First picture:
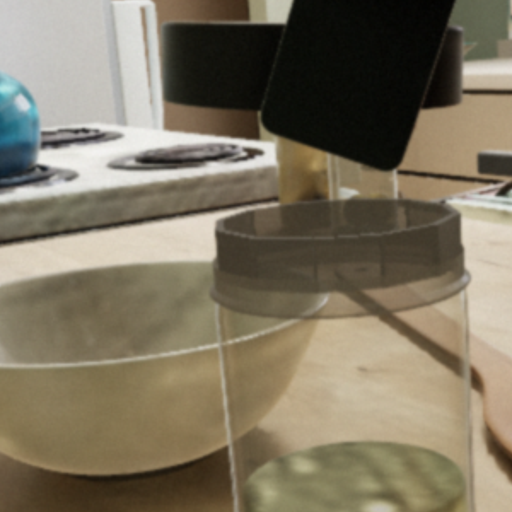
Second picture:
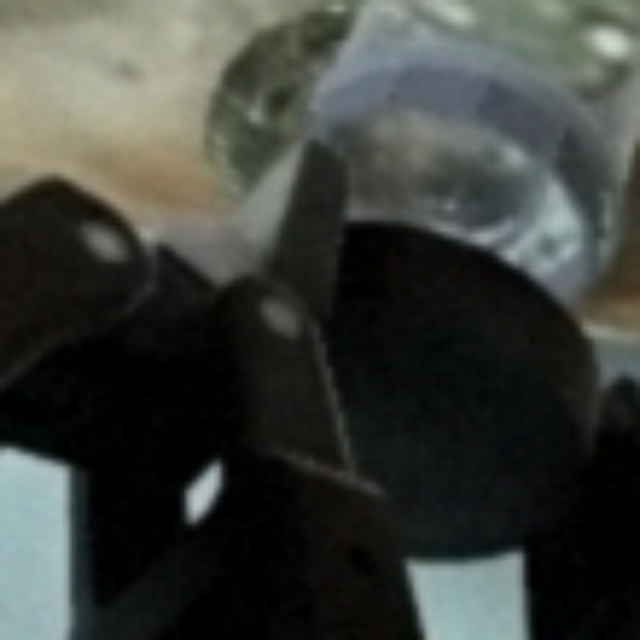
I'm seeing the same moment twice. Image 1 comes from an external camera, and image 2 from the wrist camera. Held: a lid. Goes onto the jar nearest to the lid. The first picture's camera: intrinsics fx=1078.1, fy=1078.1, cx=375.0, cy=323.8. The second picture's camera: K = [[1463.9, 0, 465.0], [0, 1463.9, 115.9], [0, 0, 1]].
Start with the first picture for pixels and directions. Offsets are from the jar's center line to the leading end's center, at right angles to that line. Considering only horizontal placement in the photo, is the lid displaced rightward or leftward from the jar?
It's displaced leftward.
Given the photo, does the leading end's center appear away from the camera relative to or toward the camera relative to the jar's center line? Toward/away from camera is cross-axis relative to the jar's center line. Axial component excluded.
Toward
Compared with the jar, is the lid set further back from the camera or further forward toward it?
Further forward
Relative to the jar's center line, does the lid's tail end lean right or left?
Right
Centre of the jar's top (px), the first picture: (336, 215)
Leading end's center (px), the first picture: (313, 100)
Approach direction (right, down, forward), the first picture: [0.06, 0.96, 0.27]
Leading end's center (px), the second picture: (407, 364)
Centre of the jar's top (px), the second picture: (437, 226)
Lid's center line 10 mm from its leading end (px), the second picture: (387, 425)
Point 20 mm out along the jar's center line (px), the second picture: (394, 337)
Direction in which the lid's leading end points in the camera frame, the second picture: [0.21, -0.62, 0.75]
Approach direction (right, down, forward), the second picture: [0.26, -0.65, 0.71]
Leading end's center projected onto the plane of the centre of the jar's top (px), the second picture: (450, 249)
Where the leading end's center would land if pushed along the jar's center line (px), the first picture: (322, 219)
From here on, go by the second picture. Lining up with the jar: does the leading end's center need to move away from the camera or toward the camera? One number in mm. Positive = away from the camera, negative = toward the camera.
-3.6
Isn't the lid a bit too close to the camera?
No
